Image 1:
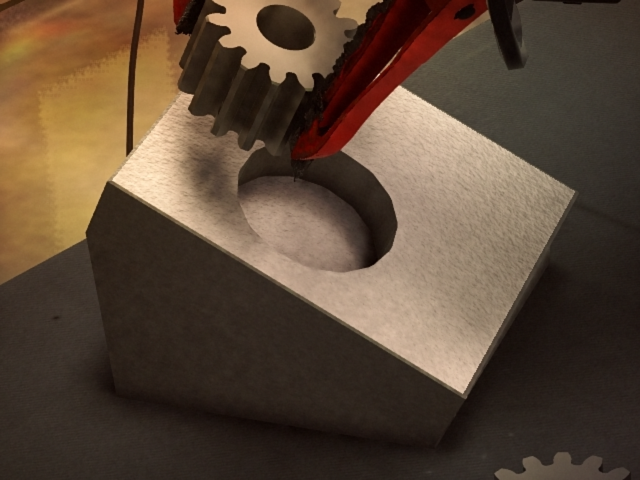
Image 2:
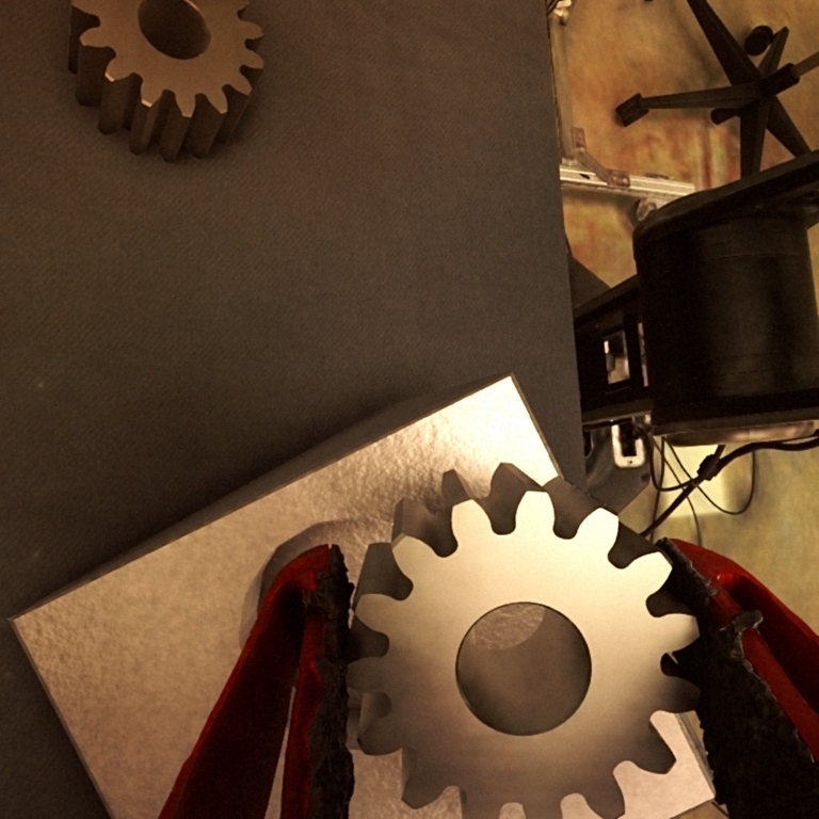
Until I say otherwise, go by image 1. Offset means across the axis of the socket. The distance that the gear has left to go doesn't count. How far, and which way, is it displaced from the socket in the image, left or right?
28 mm left
